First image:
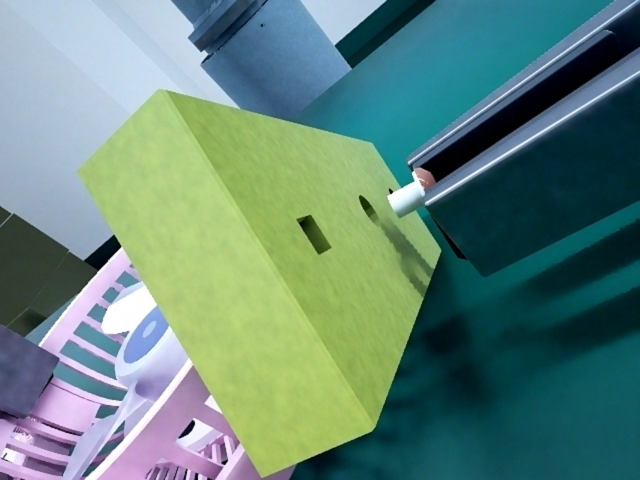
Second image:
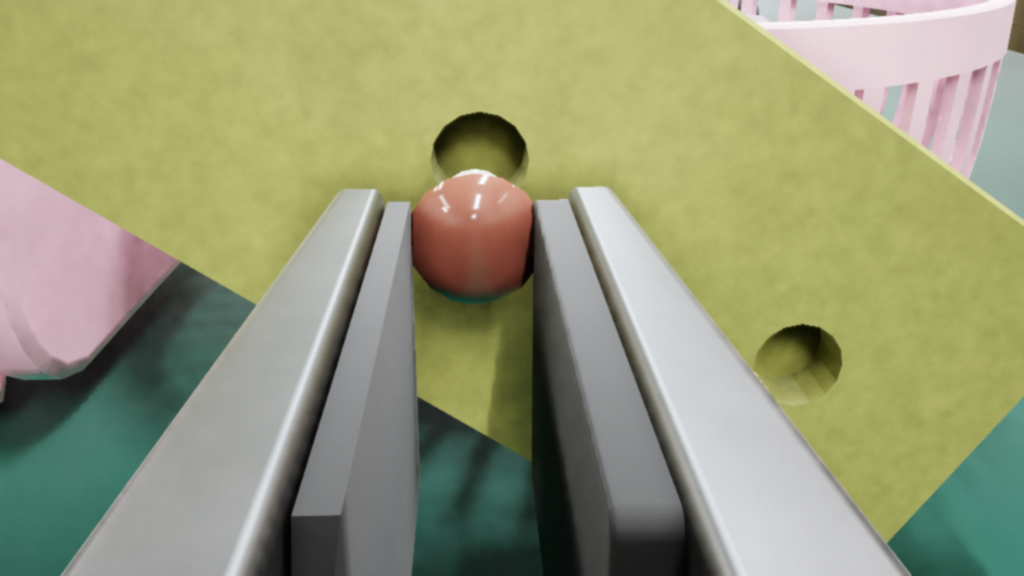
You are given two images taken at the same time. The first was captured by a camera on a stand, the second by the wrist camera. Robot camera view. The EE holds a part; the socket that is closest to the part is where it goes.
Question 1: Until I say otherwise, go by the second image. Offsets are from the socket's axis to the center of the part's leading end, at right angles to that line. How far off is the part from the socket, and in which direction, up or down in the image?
3 mm down
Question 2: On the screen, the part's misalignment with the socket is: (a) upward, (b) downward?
(b) downward
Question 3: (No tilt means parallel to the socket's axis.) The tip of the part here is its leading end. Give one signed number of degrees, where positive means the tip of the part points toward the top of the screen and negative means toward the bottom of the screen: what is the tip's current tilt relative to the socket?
6.0
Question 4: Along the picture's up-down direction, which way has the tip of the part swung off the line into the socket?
Upward
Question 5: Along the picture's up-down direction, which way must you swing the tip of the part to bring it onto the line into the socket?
Downward
